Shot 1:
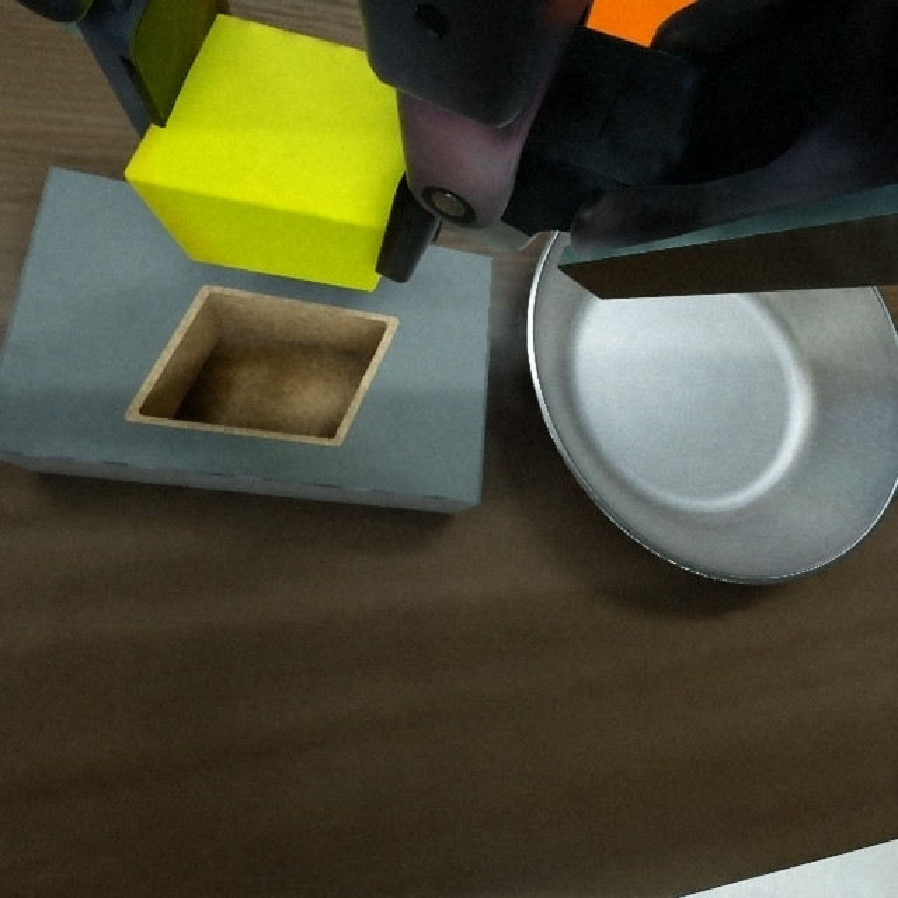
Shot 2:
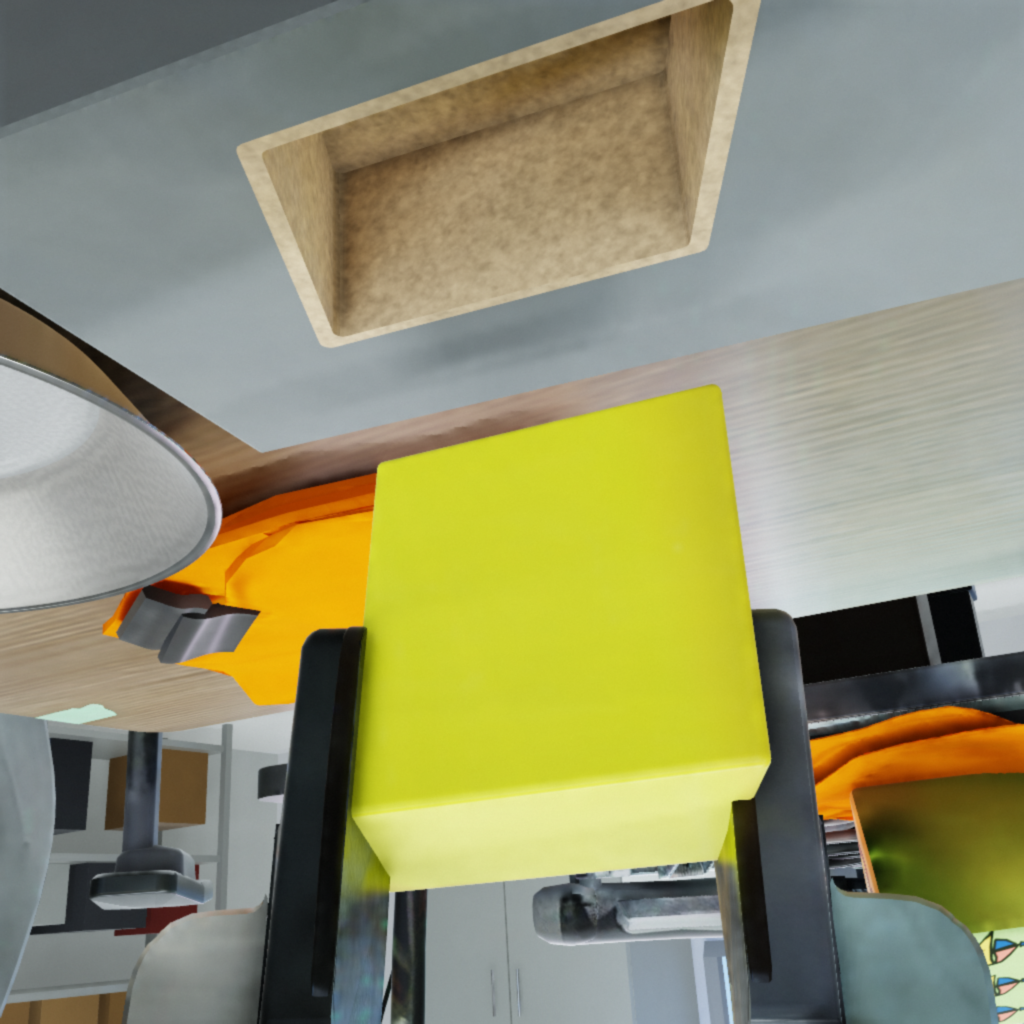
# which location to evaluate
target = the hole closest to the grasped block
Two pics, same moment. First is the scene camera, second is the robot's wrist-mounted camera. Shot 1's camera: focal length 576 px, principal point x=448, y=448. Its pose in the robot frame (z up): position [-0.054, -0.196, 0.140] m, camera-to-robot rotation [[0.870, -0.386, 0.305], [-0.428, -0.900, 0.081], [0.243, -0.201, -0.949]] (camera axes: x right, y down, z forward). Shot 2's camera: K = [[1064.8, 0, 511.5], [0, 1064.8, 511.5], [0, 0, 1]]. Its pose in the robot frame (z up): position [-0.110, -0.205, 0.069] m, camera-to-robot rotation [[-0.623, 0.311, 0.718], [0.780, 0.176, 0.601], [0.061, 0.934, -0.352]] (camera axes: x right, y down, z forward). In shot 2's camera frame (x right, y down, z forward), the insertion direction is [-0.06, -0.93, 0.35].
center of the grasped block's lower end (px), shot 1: x=313, y=220
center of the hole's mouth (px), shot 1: x=271, y=365
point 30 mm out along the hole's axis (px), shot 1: x=264, y=312
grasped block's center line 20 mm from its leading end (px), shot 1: x=310, y=181
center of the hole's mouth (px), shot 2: x=492, y=203
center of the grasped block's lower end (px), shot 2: x=541, y=496
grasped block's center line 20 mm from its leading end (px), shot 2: x=543, y=650
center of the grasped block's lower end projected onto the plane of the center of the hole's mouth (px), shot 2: x=529, y=339
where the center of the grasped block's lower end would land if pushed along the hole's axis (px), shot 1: x=311, y=268
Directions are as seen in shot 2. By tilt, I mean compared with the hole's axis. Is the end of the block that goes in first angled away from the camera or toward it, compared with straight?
away
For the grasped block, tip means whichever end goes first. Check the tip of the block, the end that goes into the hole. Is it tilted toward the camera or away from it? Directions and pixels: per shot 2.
Away from it
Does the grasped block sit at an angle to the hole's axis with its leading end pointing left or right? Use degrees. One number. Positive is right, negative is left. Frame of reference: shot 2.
3.1
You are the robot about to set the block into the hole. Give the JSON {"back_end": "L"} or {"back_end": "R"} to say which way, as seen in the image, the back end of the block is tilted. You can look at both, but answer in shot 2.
{"back_end": "L"}
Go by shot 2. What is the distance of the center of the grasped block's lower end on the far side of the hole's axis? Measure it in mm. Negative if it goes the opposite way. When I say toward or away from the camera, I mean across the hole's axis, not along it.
27.7
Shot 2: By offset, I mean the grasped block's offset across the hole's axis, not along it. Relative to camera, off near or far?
Far
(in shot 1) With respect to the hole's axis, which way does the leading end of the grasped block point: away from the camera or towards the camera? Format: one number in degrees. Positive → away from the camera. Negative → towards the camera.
13.0
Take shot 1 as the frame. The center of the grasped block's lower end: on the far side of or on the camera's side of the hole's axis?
far side
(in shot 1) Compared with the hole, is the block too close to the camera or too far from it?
Too far
